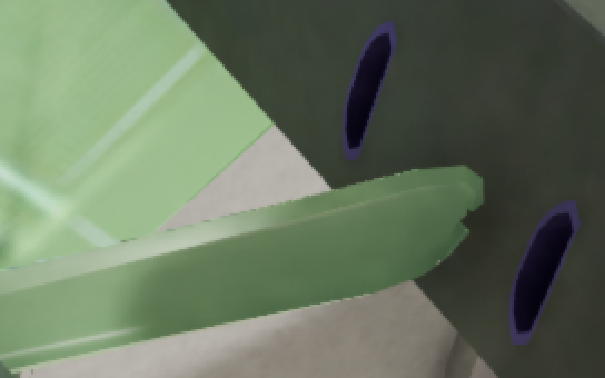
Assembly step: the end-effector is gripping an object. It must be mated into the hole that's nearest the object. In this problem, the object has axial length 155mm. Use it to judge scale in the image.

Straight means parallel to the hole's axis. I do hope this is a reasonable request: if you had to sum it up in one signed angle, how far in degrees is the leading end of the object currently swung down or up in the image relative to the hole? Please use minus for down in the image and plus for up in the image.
+4°

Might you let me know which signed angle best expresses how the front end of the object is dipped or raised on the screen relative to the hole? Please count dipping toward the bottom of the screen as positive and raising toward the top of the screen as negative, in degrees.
-4°

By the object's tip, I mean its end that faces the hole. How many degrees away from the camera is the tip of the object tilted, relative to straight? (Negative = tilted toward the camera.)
11°

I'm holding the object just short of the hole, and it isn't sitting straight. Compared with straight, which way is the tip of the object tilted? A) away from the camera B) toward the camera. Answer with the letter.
A

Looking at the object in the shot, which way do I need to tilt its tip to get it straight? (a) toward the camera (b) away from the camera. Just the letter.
a

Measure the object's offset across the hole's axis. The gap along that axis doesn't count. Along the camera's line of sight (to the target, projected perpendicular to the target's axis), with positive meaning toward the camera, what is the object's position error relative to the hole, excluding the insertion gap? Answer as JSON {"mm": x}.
{"mm": 0.9}

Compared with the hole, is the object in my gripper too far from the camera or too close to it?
It's too close to the camera.

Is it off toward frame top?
Yes

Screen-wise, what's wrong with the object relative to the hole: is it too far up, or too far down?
It's too far up on the screen.
